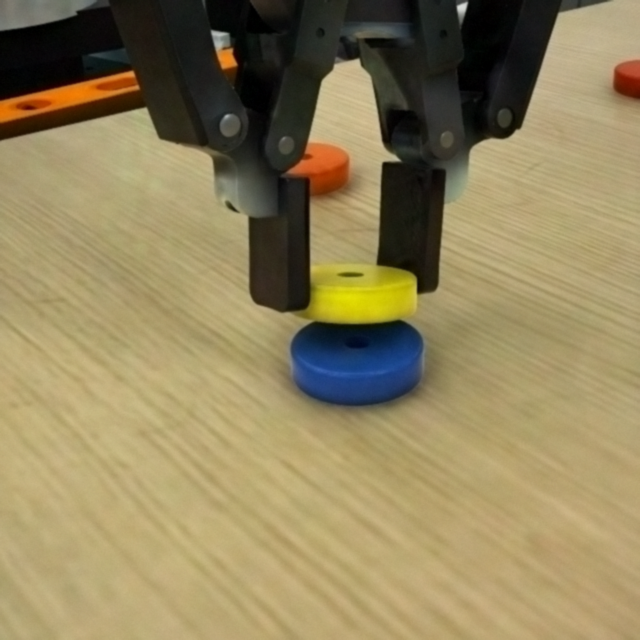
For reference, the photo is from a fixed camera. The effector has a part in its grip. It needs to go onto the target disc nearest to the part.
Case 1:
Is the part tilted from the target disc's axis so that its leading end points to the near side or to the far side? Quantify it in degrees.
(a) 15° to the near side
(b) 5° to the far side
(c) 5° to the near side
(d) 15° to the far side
a
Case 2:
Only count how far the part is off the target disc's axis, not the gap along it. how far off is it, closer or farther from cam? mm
farther, 6 mm
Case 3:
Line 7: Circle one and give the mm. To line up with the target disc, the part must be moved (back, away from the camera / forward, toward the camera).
Forward, toward the camera, 6 mm
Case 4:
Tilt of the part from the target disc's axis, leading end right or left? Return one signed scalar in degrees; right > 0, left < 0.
-2
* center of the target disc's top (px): (356, 341)
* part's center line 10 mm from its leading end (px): (350, 275)
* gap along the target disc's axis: 7 mm
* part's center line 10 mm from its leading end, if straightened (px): (349, 278)
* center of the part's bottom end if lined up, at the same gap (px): (356, 319)
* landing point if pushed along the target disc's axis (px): (351, 331)
